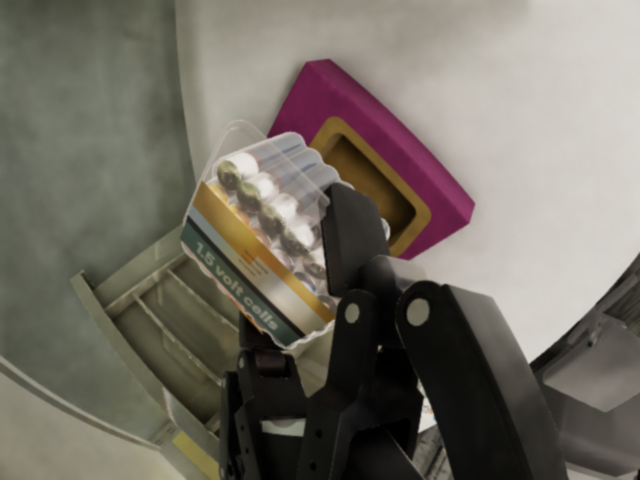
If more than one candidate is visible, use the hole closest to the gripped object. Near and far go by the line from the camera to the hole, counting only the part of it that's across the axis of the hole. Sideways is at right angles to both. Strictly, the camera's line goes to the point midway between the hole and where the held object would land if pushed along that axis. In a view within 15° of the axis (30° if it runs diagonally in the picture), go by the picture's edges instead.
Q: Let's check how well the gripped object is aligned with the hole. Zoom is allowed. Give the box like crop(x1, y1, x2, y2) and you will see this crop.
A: crop(120, 0, 510, 390)
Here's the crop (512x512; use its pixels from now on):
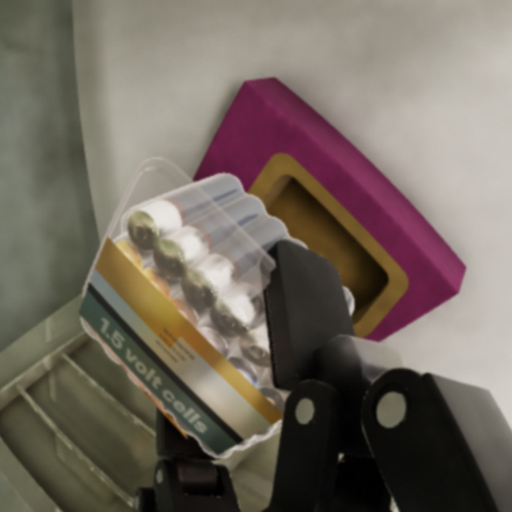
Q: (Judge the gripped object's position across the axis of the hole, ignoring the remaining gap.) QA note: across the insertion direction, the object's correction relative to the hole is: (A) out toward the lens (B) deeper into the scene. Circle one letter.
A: B
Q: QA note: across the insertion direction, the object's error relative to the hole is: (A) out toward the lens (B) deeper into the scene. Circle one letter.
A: A
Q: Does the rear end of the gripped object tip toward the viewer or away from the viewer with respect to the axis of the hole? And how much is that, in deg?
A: 11° toward
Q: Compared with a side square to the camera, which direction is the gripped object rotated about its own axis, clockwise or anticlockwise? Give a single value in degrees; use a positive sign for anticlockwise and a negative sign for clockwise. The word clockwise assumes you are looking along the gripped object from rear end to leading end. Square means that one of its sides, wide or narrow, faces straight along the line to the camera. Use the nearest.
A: +2
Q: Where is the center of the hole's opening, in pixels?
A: [306, 266]
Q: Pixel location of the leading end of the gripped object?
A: [251, 288]
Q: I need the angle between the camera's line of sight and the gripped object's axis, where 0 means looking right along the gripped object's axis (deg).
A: 39
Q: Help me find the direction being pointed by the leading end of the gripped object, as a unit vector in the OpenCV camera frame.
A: [0.43, -0.48, 0.76]
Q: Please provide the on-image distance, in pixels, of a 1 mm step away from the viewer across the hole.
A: 1.6
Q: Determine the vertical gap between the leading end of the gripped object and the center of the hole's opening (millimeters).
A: 47.4
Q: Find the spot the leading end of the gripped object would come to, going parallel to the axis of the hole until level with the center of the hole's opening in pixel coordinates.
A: [314, 234]
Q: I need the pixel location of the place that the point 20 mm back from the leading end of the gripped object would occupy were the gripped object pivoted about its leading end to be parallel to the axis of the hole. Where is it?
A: [214, 320]
